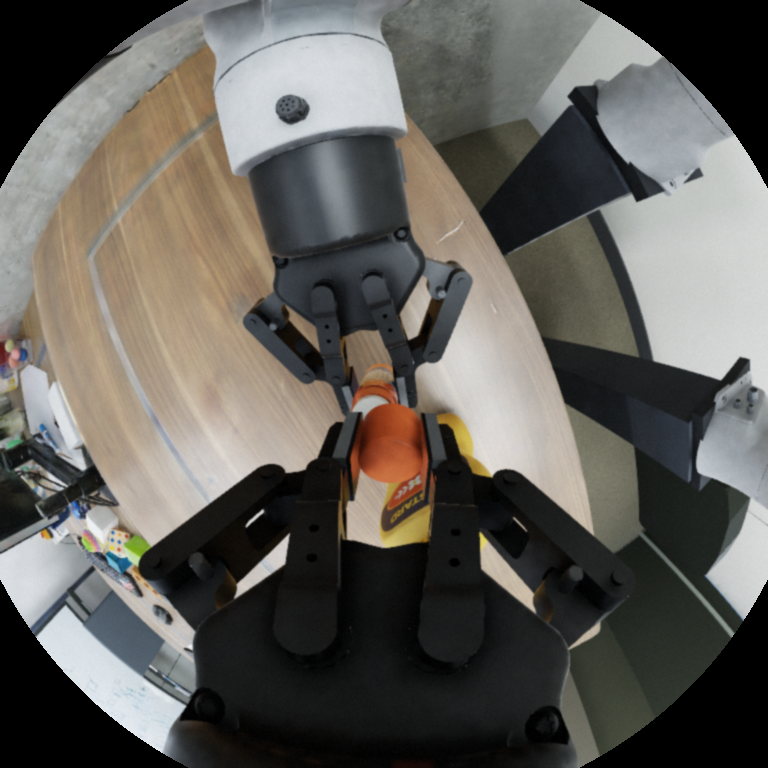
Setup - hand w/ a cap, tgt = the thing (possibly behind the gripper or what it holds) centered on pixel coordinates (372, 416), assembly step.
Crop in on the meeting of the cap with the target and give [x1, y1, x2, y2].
[330, 340, 480, 490]
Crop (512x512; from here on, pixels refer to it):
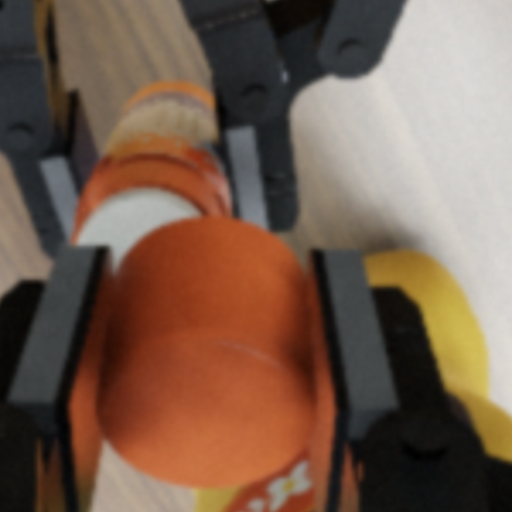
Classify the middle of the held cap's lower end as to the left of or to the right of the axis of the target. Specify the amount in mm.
right, 10.5 mm
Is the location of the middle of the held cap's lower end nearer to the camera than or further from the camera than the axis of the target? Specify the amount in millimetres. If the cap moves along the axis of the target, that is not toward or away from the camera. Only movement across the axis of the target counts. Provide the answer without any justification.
nearer, 3.3 mm
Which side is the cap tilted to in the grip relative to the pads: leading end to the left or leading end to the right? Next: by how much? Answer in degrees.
0°
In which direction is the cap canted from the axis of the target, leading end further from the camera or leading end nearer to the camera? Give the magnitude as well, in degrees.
nearer, 17°
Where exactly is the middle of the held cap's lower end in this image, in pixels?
(210, 296)
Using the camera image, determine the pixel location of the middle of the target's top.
(144, 260)
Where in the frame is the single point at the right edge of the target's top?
(215, 272)
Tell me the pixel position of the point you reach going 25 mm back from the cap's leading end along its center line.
(206, 423)
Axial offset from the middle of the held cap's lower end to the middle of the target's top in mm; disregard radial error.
19.5 mm
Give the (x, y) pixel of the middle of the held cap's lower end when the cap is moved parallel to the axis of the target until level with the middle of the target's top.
(212, 251)
